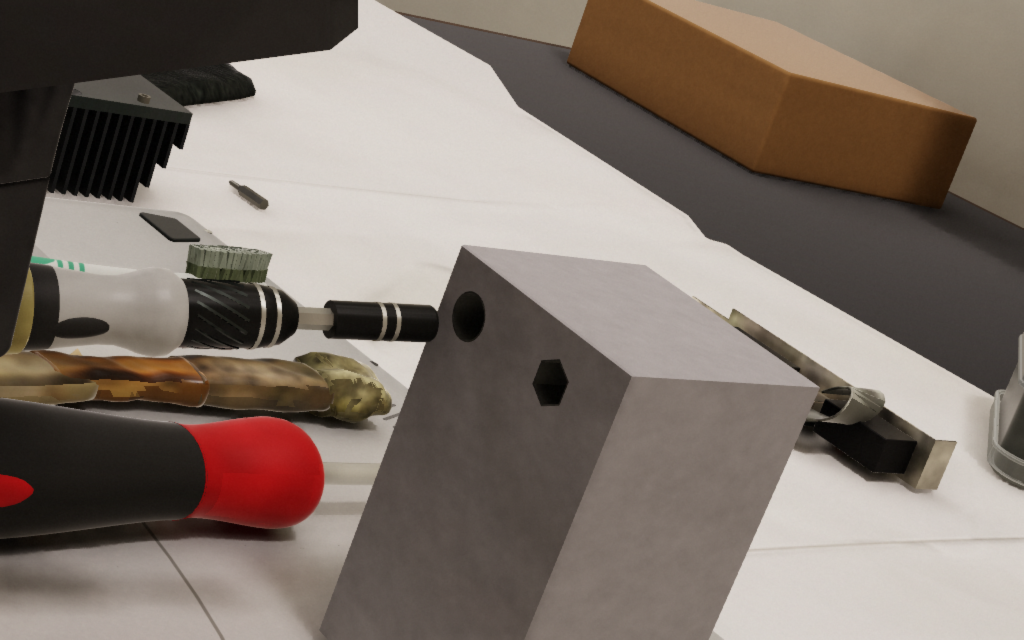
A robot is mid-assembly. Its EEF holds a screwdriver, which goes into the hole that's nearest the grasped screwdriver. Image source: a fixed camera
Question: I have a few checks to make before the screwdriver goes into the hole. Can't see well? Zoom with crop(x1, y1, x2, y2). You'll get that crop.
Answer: crop(310, 220, 550, 460)
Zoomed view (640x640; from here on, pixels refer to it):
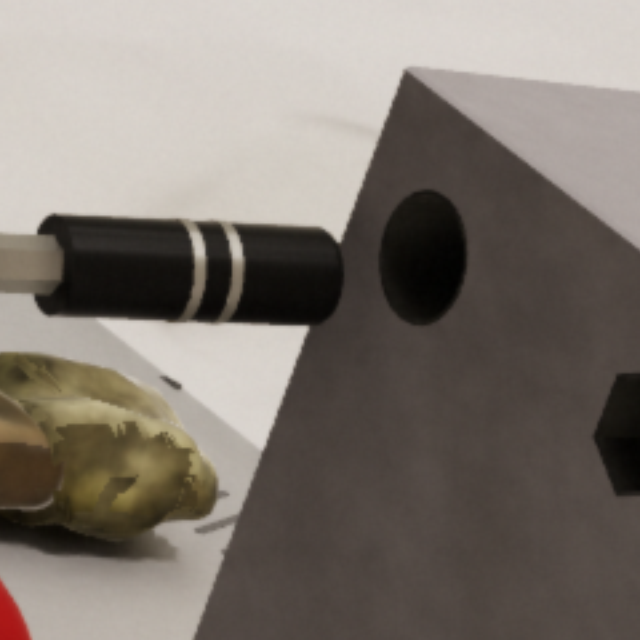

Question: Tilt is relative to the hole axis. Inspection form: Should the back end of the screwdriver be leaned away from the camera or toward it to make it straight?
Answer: The back end should be leaned 12° toward the camera.

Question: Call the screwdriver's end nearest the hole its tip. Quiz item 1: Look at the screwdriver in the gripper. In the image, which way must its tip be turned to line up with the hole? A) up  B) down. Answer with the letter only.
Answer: B

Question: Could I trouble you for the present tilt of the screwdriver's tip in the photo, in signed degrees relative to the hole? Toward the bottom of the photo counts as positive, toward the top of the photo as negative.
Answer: -2°

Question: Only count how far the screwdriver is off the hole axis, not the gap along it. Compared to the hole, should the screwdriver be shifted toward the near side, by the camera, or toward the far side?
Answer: Toward the near side, 1 mm.

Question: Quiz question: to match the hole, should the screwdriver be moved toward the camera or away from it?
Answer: Toward it
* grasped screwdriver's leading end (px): (322, 276)
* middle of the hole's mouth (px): (423, 257)
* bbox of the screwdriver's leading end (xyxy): [299, 226, 345, 326]
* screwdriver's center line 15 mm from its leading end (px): (115, 267)
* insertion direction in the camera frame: [0.75, 0.06, 0.66]
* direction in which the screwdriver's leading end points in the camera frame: [0.86, 0.04, 0.50]
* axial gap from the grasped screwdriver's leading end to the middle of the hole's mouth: 8 mm
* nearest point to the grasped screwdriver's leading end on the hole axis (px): (333, 250)
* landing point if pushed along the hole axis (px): (412, 283)
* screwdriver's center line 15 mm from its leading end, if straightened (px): (140, 262)
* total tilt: 12°
